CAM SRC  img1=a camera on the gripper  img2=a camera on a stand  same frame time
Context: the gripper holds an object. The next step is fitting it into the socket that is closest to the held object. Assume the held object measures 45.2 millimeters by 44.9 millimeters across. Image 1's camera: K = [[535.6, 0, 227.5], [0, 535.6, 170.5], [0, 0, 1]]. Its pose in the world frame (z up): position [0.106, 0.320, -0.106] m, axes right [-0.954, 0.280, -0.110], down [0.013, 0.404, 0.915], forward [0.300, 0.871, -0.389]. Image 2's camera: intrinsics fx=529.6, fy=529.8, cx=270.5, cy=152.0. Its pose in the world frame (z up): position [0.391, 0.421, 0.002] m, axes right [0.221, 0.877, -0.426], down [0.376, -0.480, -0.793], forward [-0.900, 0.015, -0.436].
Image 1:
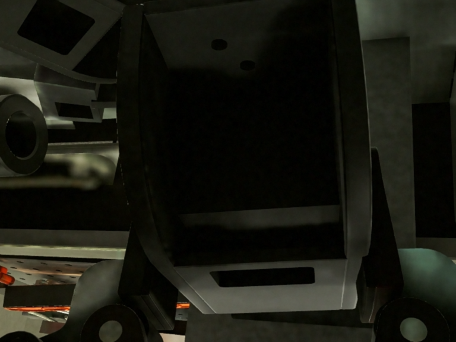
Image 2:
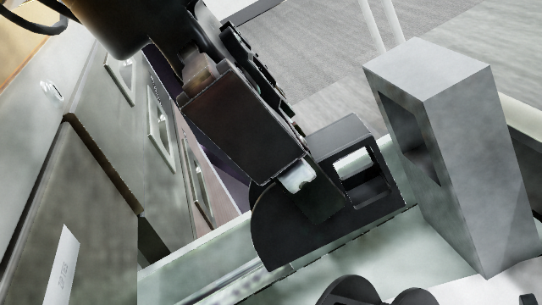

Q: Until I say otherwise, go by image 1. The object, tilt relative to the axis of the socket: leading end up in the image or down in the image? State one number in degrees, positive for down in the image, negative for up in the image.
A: 0.9
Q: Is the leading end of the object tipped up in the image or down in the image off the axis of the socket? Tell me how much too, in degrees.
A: down, 0.9°
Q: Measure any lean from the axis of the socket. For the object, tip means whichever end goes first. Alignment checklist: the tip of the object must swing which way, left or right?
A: right
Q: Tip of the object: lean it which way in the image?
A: Right
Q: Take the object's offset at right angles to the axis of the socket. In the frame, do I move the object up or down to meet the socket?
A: up
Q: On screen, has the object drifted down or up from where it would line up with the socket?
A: Down
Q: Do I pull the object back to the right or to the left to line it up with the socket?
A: right
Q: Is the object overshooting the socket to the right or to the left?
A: left
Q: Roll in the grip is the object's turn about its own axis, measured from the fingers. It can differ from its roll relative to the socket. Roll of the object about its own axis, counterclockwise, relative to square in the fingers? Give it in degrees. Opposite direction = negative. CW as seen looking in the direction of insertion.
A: 0.8
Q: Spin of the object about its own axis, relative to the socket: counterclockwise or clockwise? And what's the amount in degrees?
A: counterclockwise, 6.7°
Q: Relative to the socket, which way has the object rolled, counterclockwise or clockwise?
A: counterclockwise
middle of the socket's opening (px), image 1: (304, 251)
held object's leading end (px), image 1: (274, 238)
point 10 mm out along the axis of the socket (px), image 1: (300, 243)
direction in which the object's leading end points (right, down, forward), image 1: [0.16, 0.43, 0.89]
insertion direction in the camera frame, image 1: [0.28, 0.40, 0.87]
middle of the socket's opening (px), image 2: (408, 136)
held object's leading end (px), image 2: (379, 156)
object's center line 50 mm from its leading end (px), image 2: (298, 196)
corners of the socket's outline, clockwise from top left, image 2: (376, 89), (414, 115), (441, 187), (402, 154)
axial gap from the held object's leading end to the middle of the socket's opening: 20.7 mm
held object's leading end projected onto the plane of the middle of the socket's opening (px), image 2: (412, 138)
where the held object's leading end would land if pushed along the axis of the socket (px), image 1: (286, 256)
